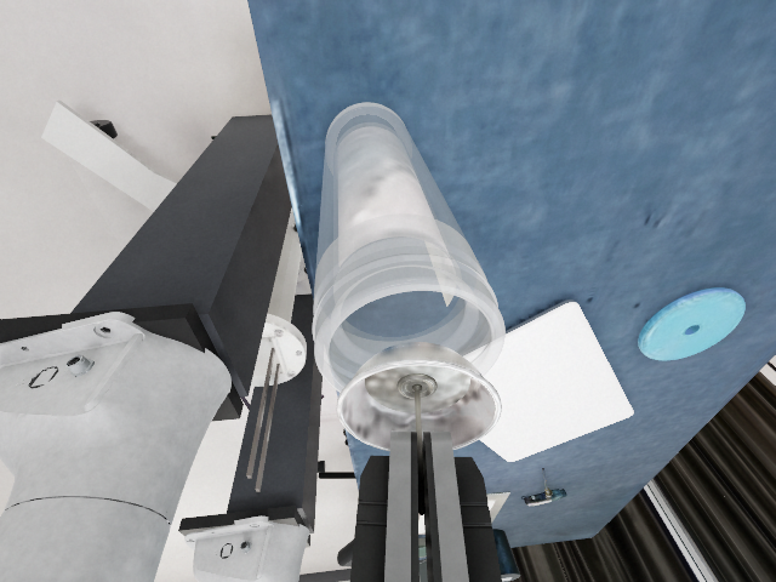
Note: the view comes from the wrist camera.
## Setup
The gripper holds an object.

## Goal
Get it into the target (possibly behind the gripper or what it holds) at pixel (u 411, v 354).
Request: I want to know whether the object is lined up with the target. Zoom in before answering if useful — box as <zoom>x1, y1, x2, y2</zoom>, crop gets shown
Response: <zoom>250, 180, 590, 520</zoom>
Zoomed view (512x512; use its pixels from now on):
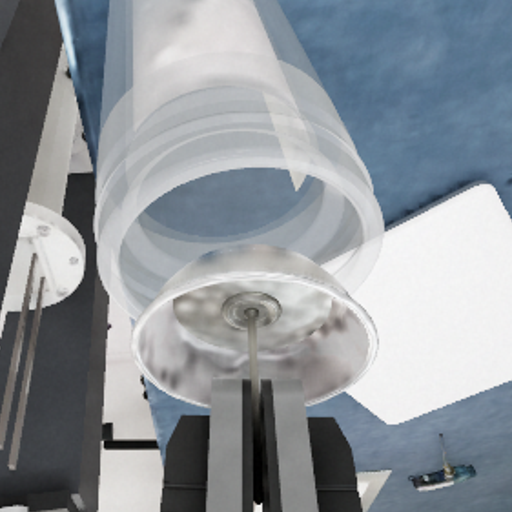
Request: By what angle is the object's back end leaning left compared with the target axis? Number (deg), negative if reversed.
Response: +7
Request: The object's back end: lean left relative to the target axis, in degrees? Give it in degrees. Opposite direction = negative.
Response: +7
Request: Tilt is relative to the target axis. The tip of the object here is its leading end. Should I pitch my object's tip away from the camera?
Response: No.
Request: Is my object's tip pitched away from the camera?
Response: Yes.
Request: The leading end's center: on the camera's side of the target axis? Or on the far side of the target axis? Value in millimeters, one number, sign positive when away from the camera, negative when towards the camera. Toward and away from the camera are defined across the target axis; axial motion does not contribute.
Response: +3.7
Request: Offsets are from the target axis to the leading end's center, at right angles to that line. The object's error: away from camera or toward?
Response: Away from the camera.
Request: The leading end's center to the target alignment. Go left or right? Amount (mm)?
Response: left, 0.6 mm
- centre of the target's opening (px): (242, 263)
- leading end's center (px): (250, 291)
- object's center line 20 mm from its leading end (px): (253, 378)
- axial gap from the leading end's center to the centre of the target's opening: 4.8 mm
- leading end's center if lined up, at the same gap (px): (246, 281)
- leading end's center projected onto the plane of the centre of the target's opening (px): (247, 273)
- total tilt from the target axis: 7 degrees
